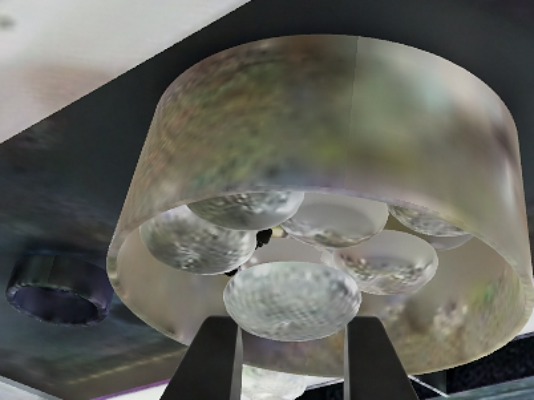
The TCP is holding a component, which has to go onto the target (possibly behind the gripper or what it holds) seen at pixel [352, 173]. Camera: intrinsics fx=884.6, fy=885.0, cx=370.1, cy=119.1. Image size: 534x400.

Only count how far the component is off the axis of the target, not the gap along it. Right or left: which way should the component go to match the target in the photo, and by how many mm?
Right, 5.4 mm

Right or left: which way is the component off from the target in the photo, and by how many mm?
Left, 5.4 mm

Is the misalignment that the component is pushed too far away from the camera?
Yes

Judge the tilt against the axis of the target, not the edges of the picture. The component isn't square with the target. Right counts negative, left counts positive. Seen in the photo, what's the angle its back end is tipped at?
-5°
